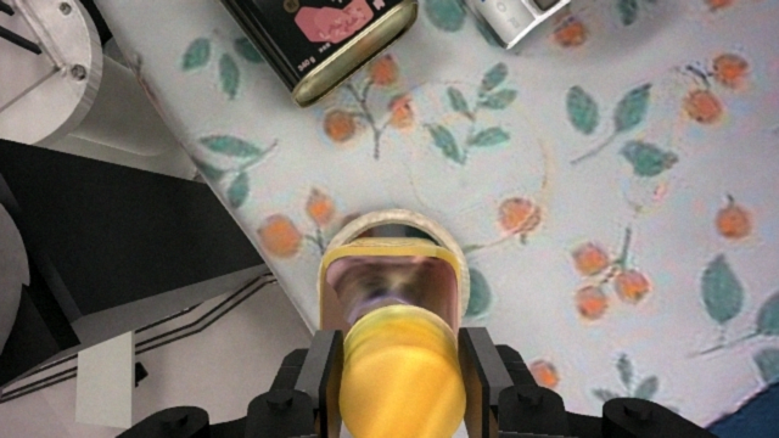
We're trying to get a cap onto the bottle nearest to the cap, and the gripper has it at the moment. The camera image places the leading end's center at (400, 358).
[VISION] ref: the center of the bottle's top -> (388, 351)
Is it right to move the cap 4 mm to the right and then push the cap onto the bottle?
Not yet. That move goes the wrong way. Tilt the cap's back end 17° toward the top of the picture, pivoting on its leading end. Move the cap 4 mm to the left. Then guide it straight on.

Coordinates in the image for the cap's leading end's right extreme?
(460, 358)

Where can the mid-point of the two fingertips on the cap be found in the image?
(401, 372)

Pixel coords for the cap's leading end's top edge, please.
(401, 304)

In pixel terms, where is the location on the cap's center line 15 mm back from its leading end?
(402, 389)

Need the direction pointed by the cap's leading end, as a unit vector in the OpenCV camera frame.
[0.00, -0.28, 0.96]

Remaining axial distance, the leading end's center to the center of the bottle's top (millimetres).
Unclear from nearly end-on: probably 4 to 22 mm. A side view would help.

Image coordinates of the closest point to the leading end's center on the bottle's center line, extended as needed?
(388, 358)

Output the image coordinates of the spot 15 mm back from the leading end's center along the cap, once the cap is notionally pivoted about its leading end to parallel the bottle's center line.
(401, 372)

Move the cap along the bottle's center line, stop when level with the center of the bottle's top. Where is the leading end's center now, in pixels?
(400, 351)
